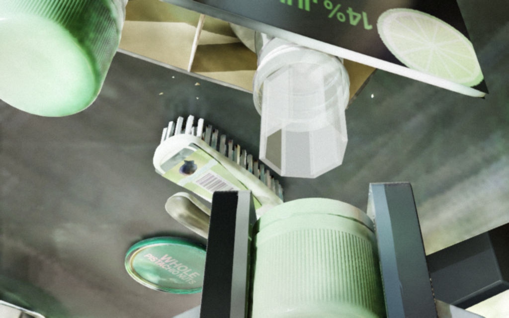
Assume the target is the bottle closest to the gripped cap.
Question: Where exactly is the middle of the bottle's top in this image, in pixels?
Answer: [302, 149]
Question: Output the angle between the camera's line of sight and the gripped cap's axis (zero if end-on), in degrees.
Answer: 52 degrees
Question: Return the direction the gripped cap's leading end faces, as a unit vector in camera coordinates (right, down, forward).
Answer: [0.04, -0.68, 0.73]
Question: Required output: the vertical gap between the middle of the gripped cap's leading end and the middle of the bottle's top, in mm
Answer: 24 mm
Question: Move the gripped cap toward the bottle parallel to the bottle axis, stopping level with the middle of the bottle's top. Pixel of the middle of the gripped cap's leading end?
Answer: [309, 150]
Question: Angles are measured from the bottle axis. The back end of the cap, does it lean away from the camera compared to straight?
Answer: No
